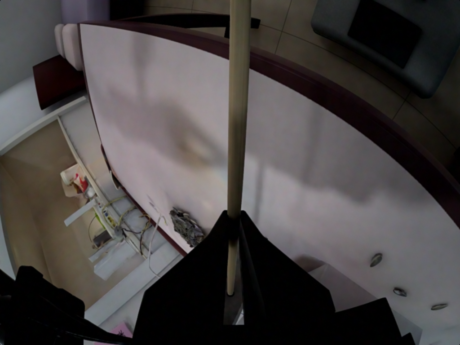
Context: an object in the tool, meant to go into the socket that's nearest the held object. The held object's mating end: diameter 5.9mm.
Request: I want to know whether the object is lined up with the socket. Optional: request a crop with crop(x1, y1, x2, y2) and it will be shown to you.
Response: crop(180, 245, 280, 345)
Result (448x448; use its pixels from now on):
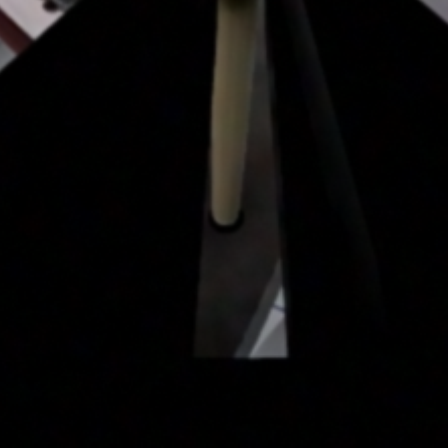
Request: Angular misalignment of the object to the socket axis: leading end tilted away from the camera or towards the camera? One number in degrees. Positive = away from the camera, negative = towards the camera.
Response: -4
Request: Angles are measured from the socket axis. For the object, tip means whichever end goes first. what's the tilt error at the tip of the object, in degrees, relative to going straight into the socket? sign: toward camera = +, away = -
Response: +4°
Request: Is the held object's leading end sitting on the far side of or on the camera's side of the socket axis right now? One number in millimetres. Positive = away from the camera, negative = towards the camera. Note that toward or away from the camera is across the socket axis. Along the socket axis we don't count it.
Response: -3.2
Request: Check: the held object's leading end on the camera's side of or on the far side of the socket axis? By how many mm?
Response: 3.2 mm to the camera's side
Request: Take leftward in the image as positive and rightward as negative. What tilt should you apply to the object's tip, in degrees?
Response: -5°
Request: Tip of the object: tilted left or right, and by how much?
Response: Left by 5°
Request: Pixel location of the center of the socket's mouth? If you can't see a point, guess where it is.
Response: x=226, y=217
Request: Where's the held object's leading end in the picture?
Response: x=225, y=215
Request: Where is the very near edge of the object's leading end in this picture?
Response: x=227, y=226
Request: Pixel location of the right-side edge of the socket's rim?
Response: x=242, y=214
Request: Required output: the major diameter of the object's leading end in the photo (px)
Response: 25
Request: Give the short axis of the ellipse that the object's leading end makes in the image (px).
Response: 22
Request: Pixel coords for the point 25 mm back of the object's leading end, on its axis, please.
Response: x=227, y=170
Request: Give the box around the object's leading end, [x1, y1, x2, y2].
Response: [212, 204, 238, 226]
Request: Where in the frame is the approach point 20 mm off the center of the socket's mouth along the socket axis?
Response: x=221, y=192
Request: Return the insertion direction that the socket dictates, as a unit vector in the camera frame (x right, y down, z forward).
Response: [0.06, 0.78, 0.62]
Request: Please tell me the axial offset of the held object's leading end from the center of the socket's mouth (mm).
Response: 12.1
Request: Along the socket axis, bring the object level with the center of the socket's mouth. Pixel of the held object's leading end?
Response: x=228, y=229
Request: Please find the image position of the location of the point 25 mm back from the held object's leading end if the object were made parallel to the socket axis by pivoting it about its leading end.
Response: x=218, y=180
